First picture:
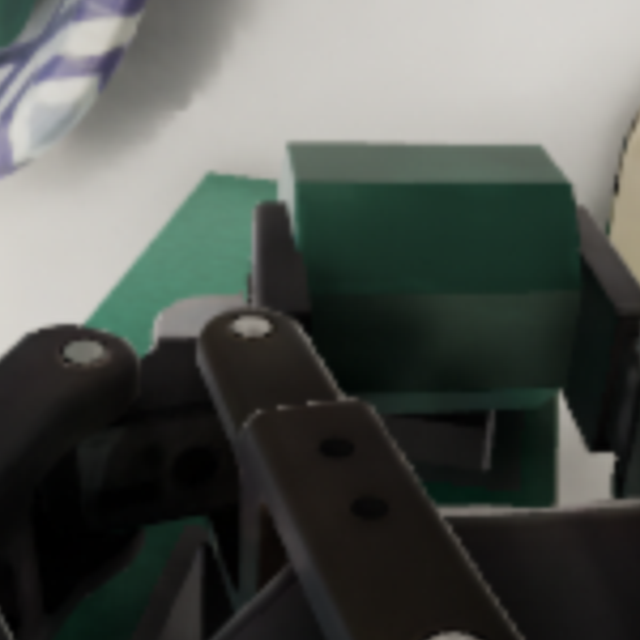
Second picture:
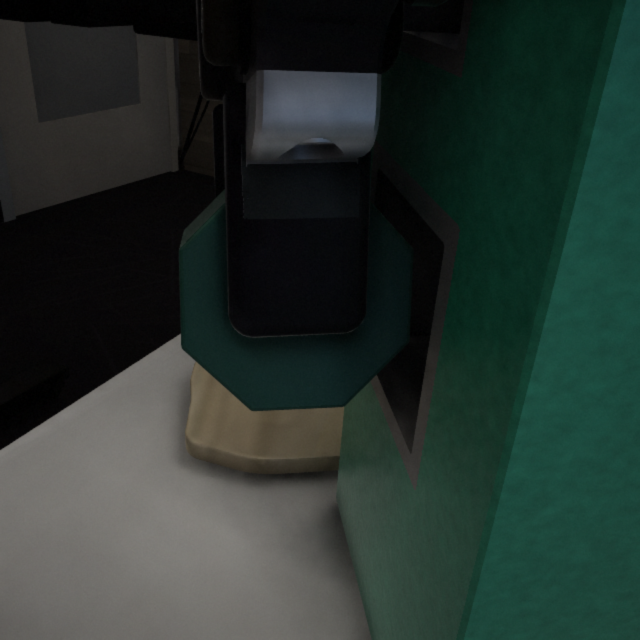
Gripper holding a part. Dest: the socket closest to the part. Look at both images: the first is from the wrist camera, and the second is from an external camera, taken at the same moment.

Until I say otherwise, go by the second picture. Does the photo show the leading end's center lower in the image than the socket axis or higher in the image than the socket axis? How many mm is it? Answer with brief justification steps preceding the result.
Leading end at [380, 279], socket at [393, 301]
Gap along the axis ≈ 1.2 mm
Pushed straight in, it lands at [386, 279]
Its miss has a component of 22.0 px toward the top of the picture
Scale that way ≈ 5.16 px/mm
Offset = 22.0 / 5.16 = 4.3 mm
Answer: higher, 4.3 mm
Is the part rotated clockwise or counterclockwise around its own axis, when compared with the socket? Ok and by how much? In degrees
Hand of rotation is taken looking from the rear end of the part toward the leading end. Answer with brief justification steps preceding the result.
Across its leading end, its midline runs from [378, 326] to [382, 231]
Matched to the socket, that would run from [375, 321] to [386, 234]
So it's rolled about 17° counterclockwise
Answer: counterclockwise, 17°
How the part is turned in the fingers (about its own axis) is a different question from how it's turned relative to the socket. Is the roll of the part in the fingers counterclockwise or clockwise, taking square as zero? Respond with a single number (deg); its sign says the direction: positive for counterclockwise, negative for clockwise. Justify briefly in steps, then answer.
Across its leading end, its midline runs from [378, 326] to [382, 231]
Square in the fingers, that would run from [378, 325] to [382, 231]
So it's rolled about 2° counterclockwise
Answer: 2
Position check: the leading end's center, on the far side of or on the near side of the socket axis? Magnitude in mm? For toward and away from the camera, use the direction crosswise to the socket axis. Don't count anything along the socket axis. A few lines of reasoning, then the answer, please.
The second picture: leading end at [380, 279], socket at [393, 301]
The first picture: leading end at [405, 385], socket at [367, 380]
Let g be the gap along the axis, d the offset away from the second picture's camera, and s the offset downward in the second picture
s ≈ -4.3 mm
In the second picture it looks 2.5 mm out along the axis: 0.96 g + 0.28 d = 2.5
In the first picture it looks 6.1 mm across the axis (right is positive): 0.94 d - 0.35 s = 6.1
Solving: g = 1.2 mm, d = 4.9 mm
Answer: far side, 4.9 mm
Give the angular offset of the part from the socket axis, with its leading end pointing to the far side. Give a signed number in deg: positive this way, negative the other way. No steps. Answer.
1
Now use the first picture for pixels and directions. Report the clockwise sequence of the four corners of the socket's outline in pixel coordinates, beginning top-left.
[269, 305], [501, 338], [488, 471], [207, 426]
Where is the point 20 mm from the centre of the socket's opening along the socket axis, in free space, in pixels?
[378, 270]
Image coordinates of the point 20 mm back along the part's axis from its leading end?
[416, 274]
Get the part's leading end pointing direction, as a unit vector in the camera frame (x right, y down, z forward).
[-0.05, 0.95, 0.32]
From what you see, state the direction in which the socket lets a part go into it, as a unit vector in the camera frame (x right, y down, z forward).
[-0.07, 0.95, 0.31]
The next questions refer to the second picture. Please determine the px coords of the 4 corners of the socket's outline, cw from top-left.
[378, 166], [444, 244], [411, 455], [360, 337]
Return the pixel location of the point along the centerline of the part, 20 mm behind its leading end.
[279, 280]
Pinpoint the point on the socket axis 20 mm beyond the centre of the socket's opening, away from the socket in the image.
[289, 303]
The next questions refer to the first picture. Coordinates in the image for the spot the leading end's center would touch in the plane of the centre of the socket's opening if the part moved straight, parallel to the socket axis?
[404, 391]
